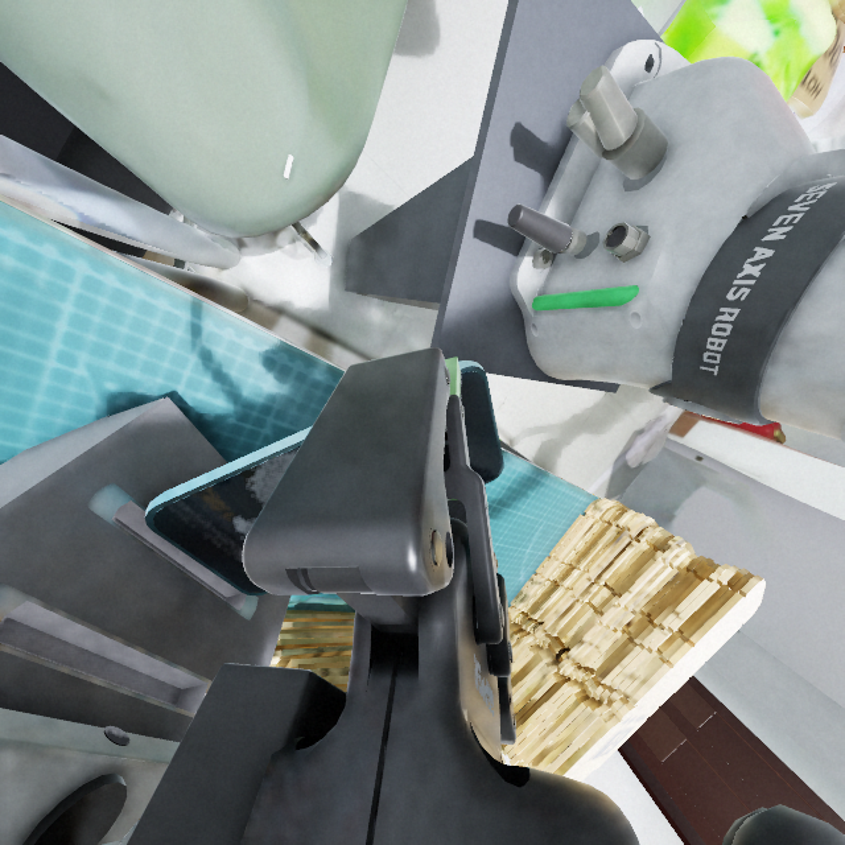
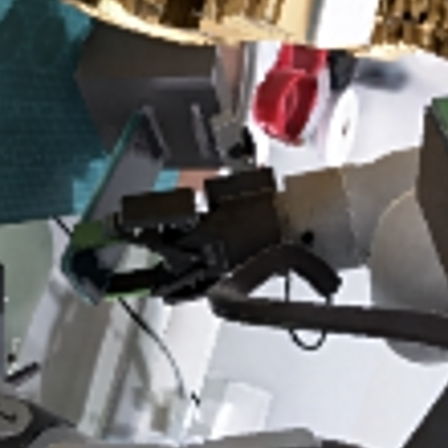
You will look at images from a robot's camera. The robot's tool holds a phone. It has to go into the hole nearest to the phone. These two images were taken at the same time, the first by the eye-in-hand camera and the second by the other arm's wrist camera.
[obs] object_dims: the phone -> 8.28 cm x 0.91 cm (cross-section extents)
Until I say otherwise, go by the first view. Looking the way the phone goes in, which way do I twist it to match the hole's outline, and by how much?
Clockwise, 2°

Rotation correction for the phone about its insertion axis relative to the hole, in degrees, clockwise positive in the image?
+2

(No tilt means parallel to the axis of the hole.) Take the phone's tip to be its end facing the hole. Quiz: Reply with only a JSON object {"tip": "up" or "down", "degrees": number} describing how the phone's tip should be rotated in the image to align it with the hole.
{"tip": "up", "degrees": 11}

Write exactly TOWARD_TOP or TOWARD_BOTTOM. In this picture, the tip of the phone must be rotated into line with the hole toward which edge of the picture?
TOWARD_TOP

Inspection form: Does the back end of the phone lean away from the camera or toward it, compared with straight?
The back end leans 9° away from the camera.

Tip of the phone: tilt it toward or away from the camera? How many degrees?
Away, 9°

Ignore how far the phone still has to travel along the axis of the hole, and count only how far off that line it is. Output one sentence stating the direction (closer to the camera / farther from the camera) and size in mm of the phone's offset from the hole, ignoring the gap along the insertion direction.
The phone is 3.6 mm farther from the camera.

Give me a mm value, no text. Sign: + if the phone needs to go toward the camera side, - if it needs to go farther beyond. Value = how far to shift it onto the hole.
3.6

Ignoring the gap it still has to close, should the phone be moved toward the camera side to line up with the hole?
Yes
